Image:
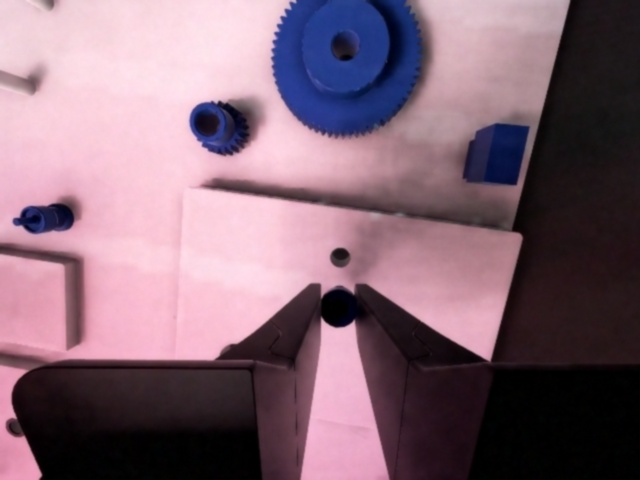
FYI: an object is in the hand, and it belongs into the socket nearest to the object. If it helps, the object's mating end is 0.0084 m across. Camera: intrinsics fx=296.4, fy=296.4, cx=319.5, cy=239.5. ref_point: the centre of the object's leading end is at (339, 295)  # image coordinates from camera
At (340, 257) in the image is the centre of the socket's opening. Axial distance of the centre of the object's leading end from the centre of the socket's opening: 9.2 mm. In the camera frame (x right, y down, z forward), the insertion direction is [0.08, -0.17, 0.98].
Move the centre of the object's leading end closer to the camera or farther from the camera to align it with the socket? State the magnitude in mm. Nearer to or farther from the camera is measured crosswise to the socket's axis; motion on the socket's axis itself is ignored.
14.2 mm closer
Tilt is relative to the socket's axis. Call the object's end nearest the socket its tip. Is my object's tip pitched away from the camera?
Yes.
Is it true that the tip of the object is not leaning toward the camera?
Yes
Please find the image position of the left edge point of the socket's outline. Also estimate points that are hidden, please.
(330, 257)
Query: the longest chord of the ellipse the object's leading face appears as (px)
20
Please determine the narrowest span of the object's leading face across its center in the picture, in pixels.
19
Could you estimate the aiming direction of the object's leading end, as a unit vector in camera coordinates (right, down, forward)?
[0.07, 0.04, 1.00]
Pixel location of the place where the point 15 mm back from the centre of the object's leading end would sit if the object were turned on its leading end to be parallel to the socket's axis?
(338, 309)
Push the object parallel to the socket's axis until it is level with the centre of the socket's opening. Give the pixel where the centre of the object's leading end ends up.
(339, 287)
